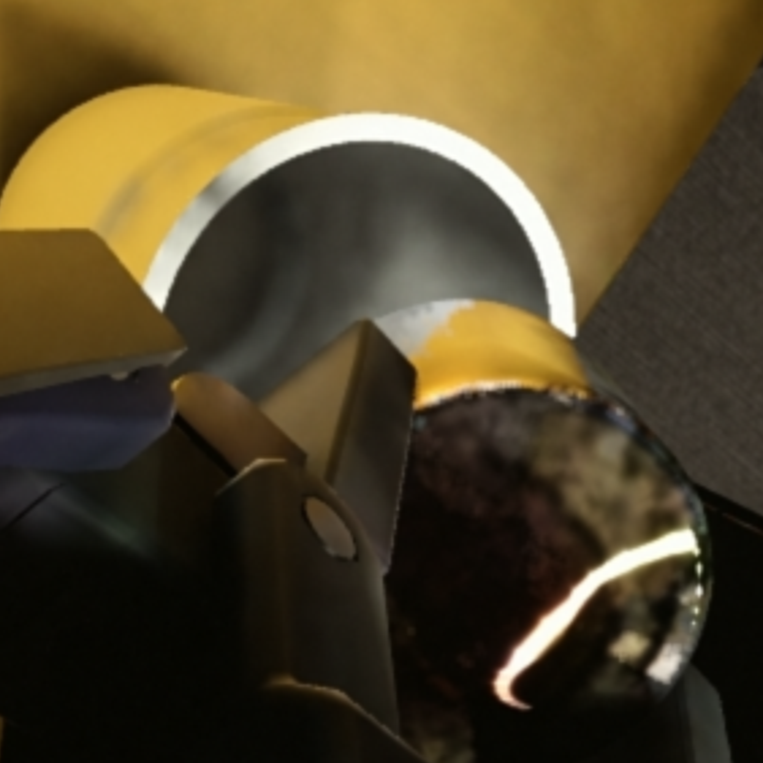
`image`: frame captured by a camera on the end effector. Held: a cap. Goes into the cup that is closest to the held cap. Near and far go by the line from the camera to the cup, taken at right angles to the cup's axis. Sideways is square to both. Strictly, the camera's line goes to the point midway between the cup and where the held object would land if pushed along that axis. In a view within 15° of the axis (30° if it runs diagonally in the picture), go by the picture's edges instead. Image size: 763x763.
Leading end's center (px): [454, 476]
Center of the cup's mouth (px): [361, 358]
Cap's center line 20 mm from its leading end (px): [484, 553]
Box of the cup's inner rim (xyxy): [152, 140, 549, 564]
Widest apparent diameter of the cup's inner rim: 435 px
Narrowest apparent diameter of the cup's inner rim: 385 px
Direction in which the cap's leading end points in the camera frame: [-0.12, -0.32, 0.94]
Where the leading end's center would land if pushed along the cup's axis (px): [328, 401]
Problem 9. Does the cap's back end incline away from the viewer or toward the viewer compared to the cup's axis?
Toward
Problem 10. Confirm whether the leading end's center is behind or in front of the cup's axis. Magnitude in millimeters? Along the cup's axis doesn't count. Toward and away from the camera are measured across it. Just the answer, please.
1.1 mm in front
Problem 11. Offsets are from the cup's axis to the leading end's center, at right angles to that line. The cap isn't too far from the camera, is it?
No, it isn't.
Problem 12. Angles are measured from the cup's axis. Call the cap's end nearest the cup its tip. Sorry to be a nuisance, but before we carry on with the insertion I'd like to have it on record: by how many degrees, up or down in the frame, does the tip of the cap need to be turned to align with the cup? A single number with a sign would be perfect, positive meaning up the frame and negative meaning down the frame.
-13°
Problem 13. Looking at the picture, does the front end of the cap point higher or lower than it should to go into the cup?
higher
